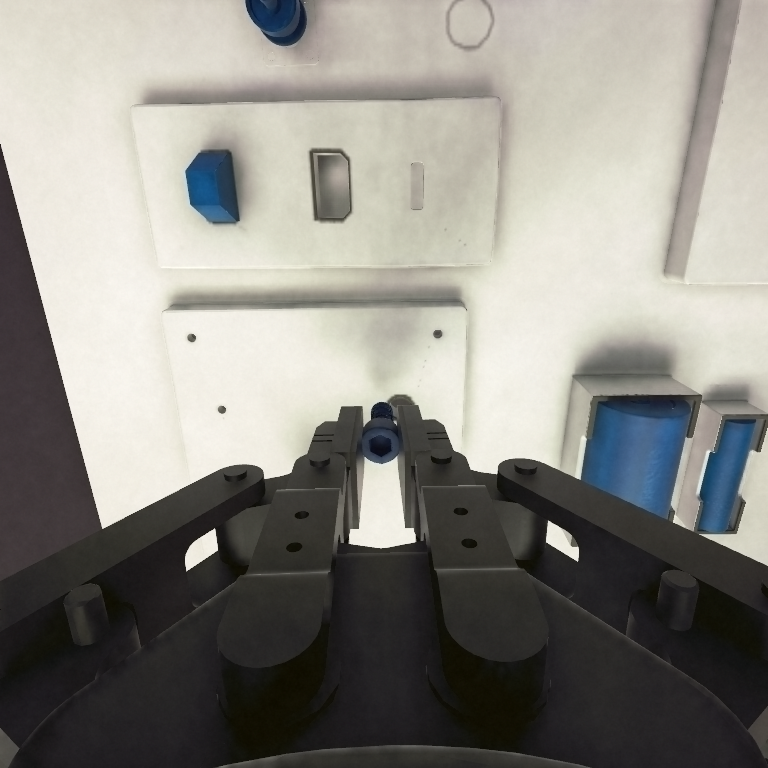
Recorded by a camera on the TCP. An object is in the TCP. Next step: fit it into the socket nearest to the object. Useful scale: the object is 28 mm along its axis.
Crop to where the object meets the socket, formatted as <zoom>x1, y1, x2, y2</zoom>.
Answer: <zoom>320, 340, 440, 460</zoom>
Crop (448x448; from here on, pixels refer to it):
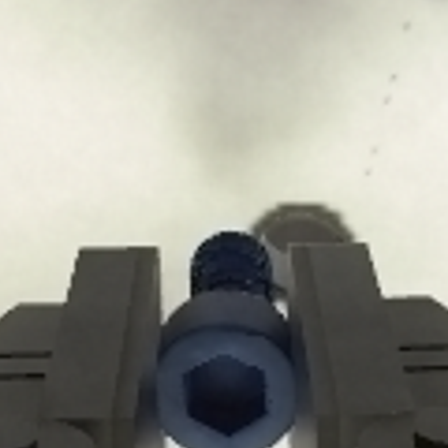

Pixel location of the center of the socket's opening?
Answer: x=302, y=255

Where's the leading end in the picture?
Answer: x=231, y=267

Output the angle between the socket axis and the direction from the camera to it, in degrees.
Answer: 24

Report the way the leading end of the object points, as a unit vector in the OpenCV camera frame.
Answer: [0.01, -0.32, 0.95]

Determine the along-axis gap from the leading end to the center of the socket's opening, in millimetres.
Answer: 11.4

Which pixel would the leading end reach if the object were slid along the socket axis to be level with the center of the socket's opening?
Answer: x=233, y=221

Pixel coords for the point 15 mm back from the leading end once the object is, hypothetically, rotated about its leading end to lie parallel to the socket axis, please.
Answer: x=228, y=336

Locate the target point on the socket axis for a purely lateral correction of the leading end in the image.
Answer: x=304, y=303

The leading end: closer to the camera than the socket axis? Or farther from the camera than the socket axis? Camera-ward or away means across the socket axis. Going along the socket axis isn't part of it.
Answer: closer

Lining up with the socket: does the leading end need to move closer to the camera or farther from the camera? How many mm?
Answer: 3.8 mm farther

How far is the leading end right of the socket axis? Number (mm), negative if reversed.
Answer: -7.1

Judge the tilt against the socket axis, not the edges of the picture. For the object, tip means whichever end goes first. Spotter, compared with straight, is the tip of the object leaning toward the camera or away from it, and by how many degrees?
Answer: Away from the camera, 3°

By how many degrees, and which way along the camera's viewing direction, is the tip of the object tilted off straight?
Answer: 3° away from the camera
